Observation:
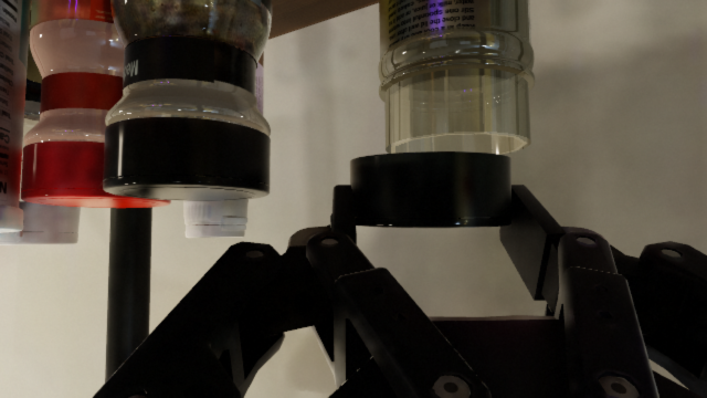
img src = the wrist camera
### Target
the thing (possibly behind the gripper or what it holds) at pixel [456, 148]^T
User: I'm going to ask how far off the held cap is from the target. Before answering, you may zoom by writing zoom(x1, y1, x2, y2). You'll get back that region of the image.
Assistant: zoom(260, 0, 600, 340)
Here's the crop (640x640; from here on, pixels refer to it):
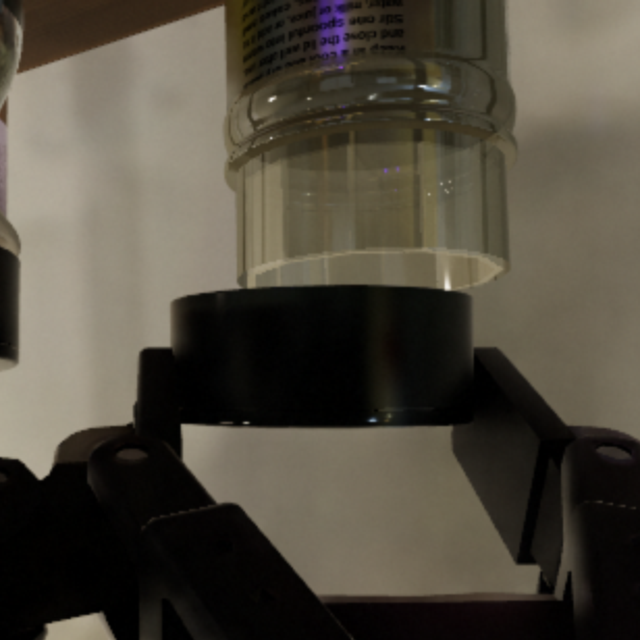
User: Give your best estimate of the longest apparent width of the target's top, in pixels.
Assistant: 258
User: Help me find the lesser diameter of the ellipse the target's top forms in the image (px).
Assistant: 49
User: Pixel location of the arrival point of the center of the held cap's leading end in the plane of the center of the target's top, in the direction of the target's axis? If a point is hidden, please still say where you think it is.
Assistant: [317, 271]
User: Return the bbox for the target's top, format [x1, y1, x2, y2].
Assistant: [245, 249, 503, 301]
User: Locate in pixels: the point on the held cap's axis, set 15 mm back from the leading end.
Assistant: [318, 383]
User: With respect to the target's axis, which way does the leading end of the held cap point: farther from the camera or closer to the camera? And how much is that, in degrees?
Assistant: 4.4° closer
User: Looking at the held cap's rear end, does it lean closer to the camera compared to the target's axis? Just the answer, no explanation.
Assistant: No
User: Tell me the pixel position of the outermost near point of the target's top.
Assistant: [372, 250]
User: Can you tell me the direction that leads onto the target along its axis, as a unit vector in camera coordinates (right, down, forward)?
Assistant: [-0.01, -1.00, 0.10]
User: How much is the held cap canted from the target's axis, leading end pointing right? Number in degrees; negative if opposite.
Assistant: +1.2
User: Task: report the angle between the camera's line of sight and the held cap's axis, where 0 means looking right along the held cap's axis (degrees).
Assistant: 84.6
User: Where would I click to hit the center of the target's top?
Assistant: [369, 278]
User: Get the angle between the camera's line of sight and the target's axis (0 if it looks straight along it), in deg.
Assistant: 78.8
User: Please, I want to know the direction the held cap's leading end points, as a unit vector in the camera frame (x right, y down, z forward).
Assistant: [0.00, -1.00, 0.02]
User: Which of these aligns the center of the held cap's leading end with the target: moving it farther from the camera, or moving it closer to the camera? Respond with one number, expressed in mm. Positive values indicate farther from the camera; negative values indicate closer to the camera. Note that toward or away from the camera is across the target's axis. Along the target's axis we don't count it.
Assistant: +8.9
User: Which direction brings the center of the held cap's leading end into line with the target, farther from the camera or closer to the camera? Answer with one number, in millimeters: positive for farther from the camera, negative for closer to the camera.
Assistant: +8.9
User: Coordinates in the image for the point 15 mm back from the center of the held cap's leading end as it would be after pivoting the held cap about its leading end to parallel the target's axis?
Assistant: [319, 383]
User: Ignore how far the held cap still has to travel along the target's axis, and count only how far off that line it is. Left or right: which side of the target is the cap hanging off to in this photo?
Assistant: left
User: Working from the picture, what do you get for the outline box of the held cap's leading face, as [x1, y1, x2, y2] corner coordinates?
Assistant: [169, 284, 472, 313]
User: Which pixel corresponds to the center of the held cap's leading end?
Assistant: [317, 301]
